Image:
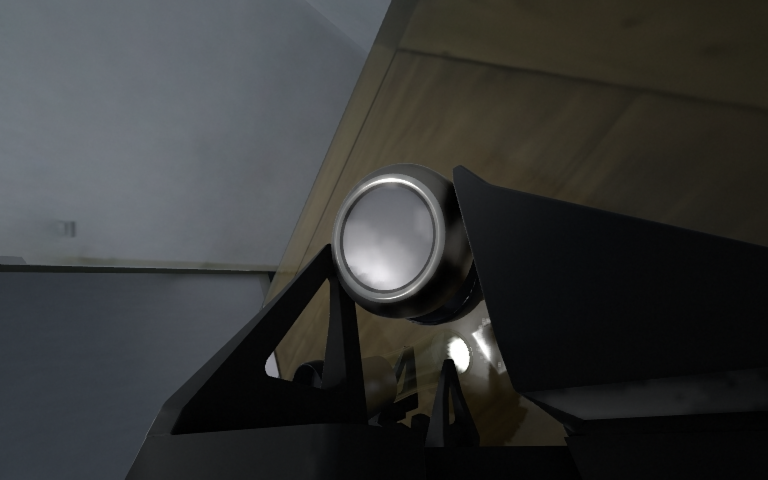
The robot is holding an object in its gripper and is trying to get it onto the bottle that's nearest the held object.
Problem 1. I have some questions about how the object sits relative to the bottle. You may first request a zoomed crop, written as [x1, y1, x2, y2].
[290, 80, 590, 380]
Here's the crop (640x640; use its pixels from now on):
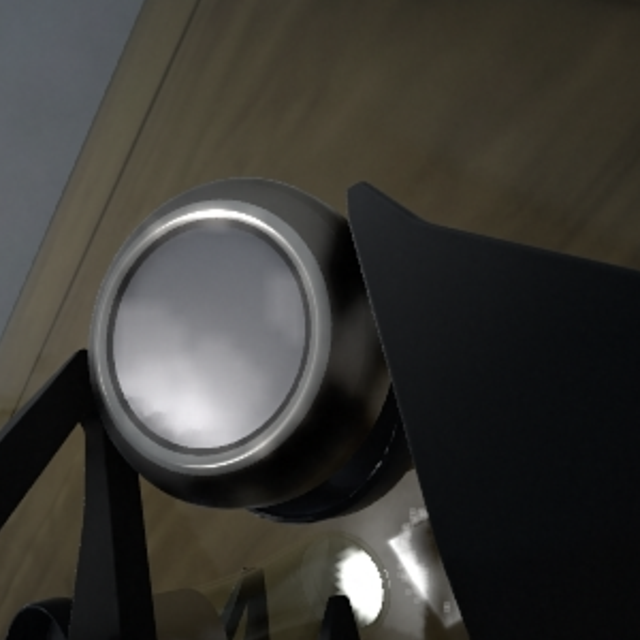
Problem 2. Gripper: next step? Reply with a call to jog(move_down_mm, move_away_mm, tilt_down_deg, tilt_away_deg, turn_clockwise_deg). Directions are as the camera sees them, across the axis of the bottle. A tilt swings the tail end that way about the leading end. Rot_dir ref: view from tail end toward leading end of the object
jog(6.9, -1.6, 1, 15, 0)
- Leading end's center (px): [229, 342]
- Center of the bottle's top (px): [276, 381]
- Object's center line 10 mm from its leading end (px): [204, 335]
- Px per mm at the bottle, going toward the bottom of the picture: 4.6
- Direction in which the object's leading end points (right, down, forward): [0.52, 0.12, 0.84]
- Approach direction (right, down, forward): [0.72, 0.11, 0.68]
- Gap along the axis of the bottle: 14.3 mm
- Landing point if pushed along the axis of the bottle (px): [274, 349]
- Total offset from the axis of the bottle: 7.1 mm
